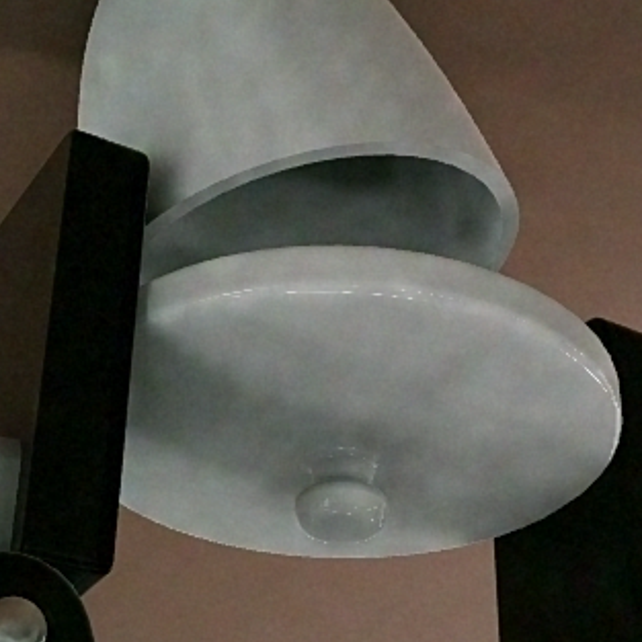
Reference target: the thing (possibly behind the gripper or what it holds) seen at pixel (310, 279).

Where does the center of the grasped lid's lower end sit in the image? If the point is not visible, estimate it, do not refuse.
(344, 401)
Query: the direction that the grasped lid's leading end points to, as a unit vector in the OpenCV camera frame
[-0.02, -0.84, 0.54]
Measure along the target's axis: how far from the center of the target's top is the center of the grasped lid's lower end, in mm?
14 mm
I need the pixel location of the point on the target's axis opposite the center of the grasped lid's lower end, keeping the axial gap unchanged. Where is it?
(350, 401)
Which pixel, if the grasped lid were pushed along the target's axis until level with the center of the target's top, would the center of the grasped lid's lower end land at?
(304, 279)
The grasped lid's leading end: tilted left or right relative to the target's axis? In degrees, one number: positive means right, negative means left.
17
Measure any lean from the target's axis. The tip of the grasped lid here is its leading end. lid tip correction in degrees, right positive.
-17
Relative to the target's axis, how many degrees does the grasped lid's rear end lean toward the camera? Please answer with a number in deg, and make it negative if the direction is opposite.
7
